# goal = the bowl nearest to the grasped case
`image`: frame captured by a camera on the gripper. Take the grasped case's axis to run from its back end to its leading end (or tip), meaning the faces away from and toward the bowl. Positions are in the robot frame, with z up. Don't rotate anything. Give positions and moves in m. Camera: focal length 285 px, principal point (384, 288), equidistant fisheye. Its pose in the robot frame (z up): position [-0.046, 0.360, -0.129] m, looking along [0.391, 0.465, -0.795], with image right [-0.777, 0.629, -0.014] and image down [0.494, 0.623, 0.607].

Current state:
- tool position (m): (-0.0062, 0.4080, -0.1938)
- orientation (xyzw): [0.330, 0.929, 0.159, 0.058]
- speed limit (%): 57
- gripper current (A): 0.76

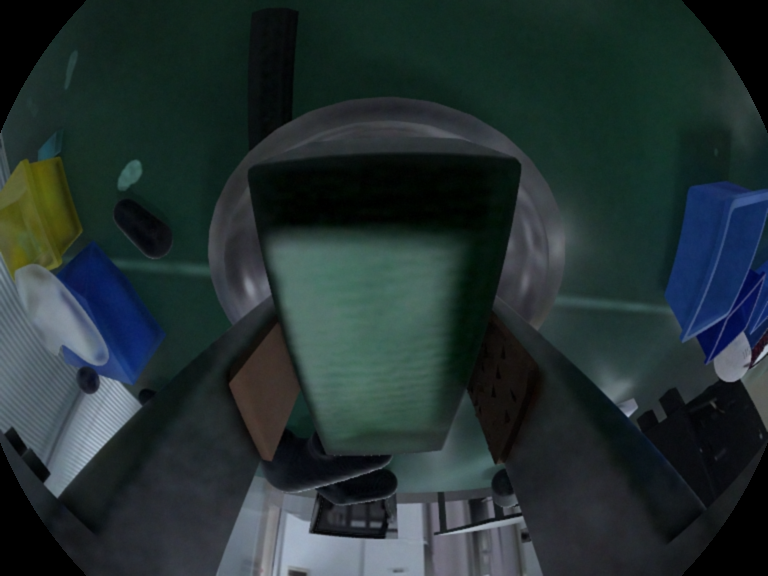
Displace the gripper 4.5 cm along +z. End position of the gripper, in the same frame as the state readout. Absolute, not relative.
(-0.0062, 0.4080, -0.1488)

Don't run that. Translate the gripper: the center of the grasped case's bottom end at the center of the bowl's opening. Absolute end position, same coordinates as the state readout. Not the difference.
(0.0141, 0.4336, -0.2220)
